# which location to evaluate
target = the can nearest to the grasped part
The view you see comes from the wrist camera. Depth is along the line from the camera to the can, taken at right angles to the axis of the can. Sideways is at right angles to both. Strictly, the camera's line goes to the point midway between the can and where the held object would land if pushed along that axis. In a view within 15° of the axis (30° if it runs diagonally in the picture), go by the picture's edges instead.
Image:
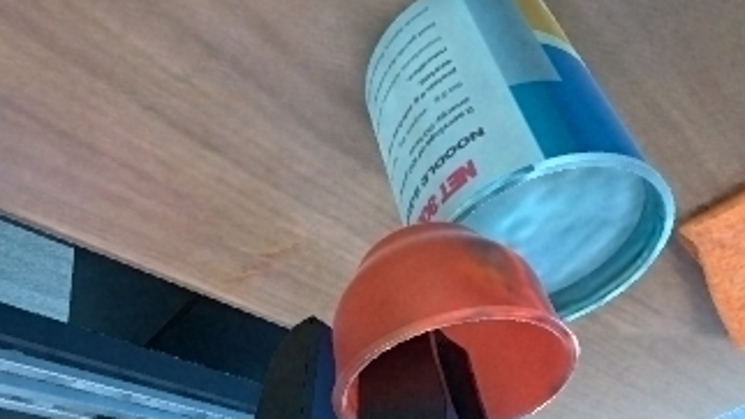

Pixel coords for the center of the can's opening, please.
[545, 261]
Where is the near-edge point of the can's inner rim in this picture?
[524, 182]
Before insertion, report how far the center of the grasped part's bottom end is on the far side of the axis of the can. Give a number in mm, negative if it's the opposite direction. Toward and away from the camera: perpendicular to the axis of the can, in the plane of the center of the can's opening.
-28.4
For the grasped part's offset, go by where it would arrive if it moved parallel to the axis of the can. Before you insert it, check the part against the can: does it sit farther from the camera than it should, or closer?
Closer
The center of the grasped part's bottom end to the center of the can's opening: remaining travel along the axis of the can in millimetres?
9.0 mm
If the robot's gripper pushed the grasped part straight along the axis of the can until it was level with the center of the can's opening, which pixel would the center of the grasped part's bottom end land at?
[411, 234]
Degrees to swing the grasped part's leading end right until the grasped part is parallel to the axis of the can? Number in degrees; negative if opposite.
-1
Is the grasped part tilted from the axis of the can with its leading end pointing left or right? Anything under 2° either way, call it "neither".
neither
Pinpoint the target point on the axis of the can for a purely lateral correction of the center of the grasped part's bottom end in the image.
[557, 289]
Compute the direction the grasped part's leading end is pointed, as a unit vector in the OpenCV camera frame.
[-0.16, -0.80, 0.58]
